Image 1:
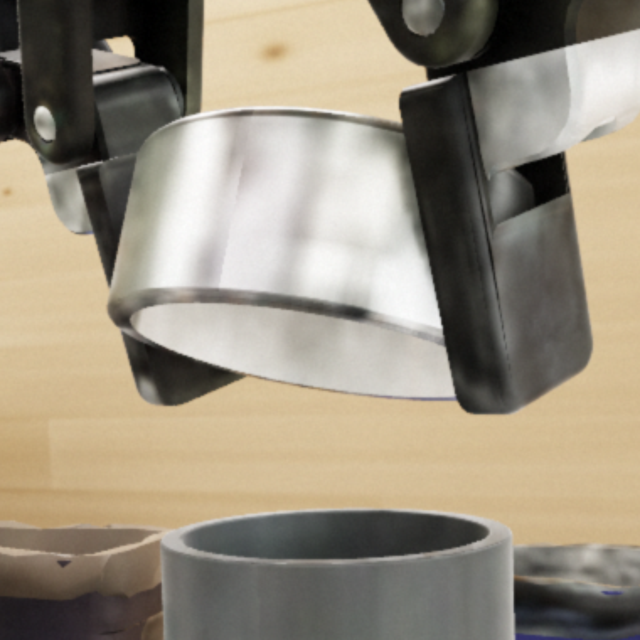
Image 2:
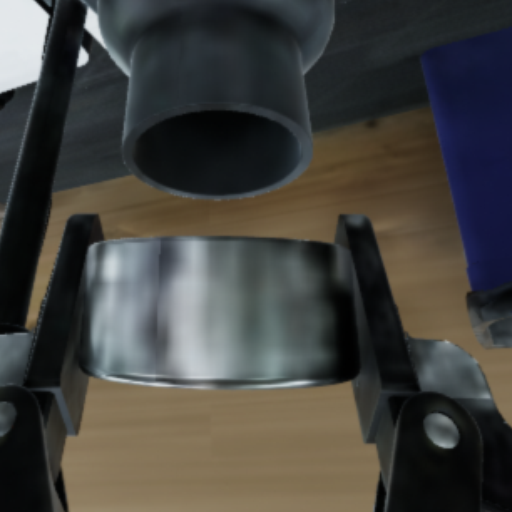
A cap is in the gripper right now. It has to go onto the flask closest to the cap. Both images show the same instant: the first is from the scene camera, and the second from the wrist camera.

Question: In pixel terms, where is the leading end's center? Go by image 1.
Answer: [310, 355]
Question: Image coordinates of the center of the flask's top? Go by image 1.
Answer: [333, 531]
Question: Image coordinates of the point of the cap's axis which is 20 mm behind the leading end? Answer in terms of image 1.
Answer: [335, 213]
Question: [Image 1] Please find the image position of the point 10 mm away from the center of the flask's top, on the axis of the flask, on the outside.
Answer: [331, 459]
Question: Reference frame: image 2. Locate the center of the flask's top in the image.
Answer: [217, 157]
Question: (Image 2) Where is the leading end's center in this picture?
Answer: [218, 249]
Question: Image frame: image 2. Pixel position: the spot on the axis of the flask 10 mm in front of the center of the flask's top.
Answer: [217, 194]
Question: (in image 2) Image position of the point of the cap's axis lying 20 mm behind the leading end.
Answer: [218, 352]
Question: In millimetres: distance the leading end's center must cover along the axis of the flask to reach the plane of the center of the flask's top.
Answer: 24.5 mm
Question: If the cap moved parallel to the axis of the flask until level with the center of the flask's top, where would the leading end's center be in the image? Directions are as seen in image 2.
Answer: [216, 150]
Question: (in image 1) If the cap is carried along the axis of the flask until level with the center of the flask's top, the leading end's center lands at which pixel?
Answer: [316, 535]
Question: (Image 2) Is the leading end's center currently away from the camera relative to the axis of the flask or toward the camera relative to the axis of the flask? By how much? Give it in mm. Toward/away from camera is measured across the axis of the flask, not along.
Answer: toward, 3.5 mm
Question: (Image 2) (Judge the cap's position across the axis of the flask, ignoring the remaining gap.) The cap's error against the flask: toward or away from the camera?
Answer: Toward
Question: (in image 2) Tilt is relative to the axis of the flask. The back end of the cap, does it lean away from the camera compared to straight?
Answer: Yes
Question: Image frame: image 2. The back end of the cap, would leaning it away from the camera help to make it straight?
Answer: No
